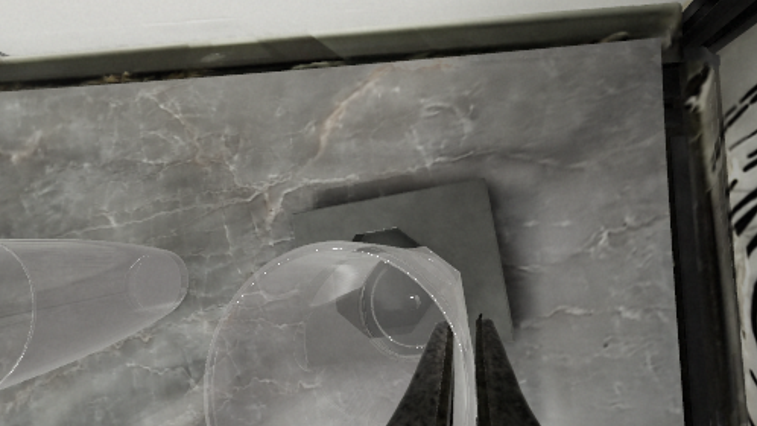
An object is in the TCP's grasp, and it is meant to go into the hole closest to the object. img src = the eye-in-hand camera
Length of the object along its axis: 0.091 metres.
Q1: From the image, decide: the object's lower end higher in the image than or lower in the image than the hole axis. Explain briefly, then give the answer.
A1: Leading end at (413,301), hole at (383,282)
Gap along the axis ≈ 1.4 mm
Pushed straight in, it lands at (413,300)
Its miss has a component of 17.6 px down in the image
Scale that way ≈ 1.68 px/mm
Offset = 17.6 / 1.68 = 10.5 mm
=> Lower
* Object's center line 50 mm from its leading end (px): (383,332)
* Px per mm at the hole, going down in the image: 1.7
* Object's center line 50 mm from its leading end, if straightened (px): (383,333)
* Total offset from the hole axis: 22.3 mm
